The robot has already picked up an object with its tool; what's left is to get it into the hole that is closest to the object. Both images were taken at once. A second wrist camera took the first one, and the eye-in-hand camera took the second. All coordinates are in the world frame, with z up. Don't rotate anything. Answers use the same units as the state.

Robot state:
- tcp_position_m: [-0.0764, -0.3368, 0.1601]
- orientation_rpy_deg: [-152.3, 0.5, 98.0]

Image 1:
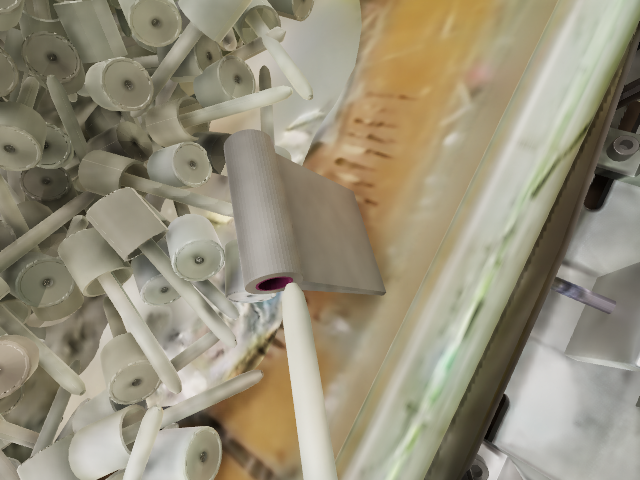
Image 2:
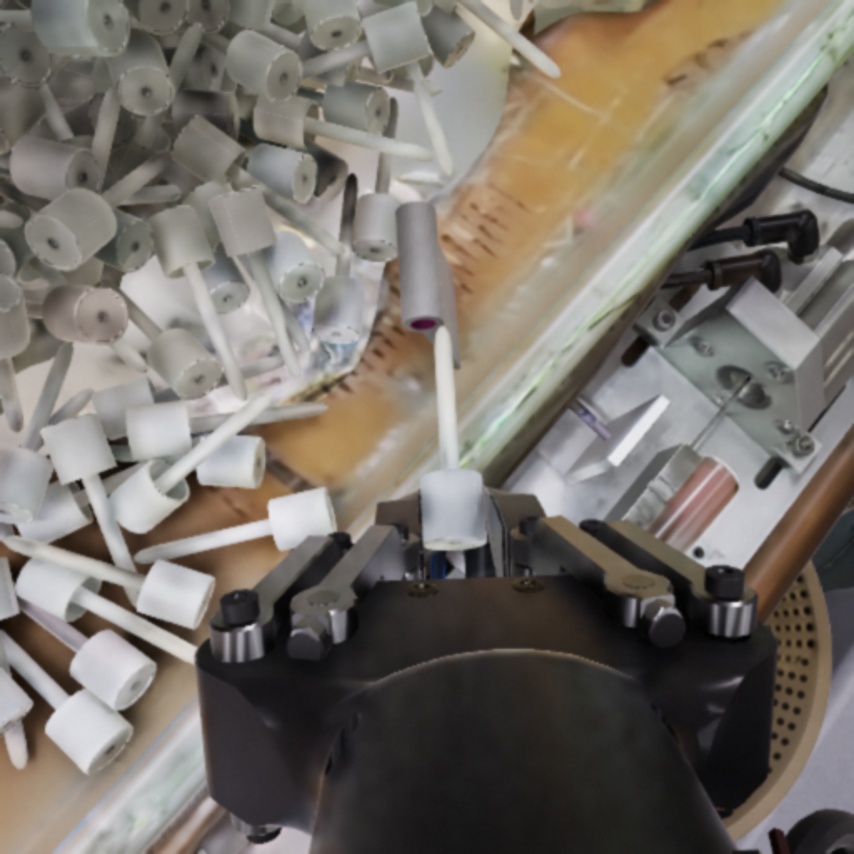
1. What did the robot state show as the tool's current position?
[-0.0764, -0.3368, 0.1601]
